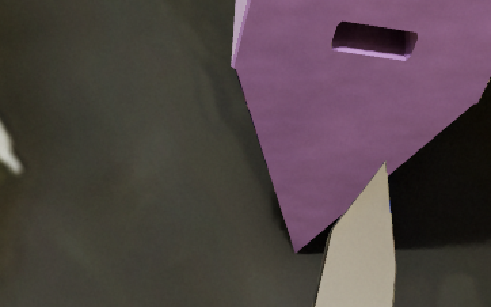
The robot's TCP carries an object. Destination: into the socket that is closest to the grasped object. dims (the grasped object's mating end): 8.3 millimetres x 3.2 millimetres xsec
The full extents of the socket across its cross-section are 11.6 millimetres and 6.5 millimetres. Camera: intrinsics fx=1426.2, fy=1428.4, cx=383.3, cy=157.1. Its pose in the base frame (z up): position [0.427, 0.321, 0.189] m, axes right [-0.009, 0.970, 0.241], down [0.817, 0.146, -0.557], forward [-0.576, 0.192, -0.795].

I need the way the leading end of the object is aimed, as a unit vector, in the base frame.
[-0.98, 0.18, 0.04]

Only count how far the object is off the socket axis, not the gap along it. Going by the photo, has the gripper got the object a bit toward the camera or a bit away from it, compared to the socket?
A bit away from the camera, 3.7 mm.

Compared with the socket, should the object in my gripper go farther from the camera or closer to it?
It should go closer to the camera.

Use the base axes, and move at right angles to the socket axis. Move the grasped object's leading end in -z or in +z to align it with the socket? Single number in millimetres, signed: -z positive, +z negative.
-3.3

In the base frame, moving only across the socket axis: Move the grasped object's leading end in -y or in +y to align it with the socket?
-y

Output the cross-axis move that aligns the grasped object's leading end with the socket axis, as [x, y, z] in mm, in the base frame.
[0.0, -2.0, 3.3]

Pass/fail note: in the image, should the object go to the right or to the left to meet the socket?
To the left

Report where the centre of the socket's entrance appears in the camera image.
(374, 41)

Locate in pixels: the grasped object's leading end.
(383, 164)

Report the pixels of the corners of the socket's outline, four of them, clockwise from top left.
(338, 20), (420, 32), (408, 61), (329, 49)

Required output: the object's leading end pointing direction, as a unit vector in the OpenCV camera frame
[0.20, -0.80, 0.57]

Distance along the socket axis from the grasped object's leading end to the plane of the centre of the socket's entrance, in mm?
18.5 mm

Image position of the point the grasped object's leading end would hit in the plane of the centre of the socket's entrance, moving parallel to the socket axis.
(382, 57)
